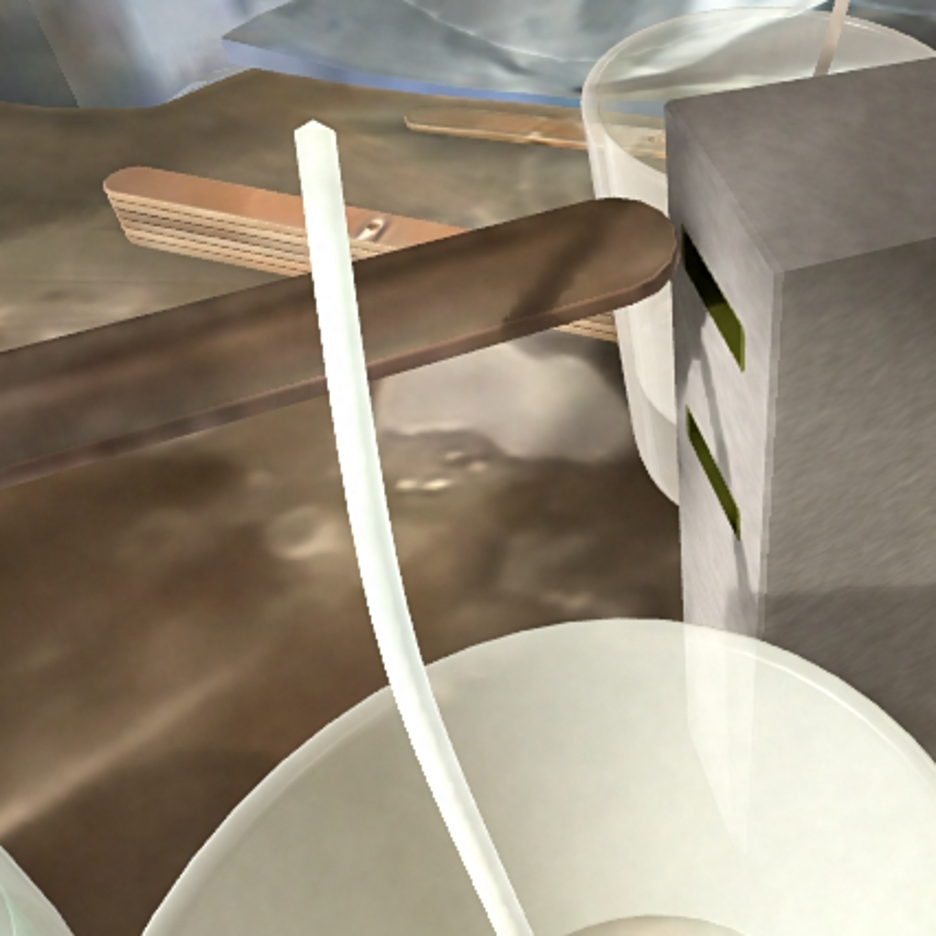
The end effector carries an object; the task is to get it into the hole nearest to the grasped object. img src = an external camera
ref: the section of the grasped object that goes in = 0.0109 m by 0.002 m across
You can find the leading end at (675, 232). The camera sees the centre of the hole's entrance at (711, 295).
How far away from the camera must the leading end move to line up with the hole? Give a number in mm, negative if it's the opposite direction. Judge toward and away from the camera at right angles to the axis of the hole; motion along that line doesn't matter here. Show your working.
Leading end at (675, 232), hole at (711, 295)
Gap along the axis ≈ 1.4 mm
Pushed straight in, it lands at (692, 229)
Its miss has a component of 3.1 px further from the camera
Scale that way ≈ 3.26 px/mm
Offset = 3.1 / 3.26 = 1.0 mm
Answer: -1.0
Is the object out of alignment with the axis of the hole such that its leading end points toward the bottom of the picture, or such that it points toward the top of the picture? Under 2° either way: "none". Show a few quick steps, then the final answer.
Leading end at (675, 232)
30 mm back along its center line: (278, 340)
If it were straight, that would be at (268, 317)
The difference has a component of 24.5 px toward the bottom of the picture
At about 14.24 px/mm, that's 24.5 / 14.24 = 1.7 mm
Its back end leans asin(1.7 / 30) = 3° that way, so its leading end points toward the top of the picture
Answer: up
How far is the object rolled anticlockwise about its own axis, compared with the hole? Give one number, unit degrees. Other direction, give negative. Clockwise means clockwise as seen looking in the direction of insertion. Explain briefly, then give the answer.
Across its leading end, its midline runs from (660, 203) to (691, 264)
Matched to the hole, that would run from (660, 207) to (691, 259)
So it's rolled about 7° clockwise
Answer: -7
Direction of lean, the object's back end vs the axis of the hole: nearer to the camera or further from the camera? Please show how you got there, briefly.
Leading end at (675, 232)
30 mm back along its center line: (278, 340)
If it were straight, that would be at (268, 317)
The difference has a component of 2.4 px further from the camera
At about 1.7 px/mm, that's 2.4 / 1.7 = 1.4 mm
Its back end leans asin(1.4 / 30) = 3° that way, so its leading end points nearer to the camera
Answer: further
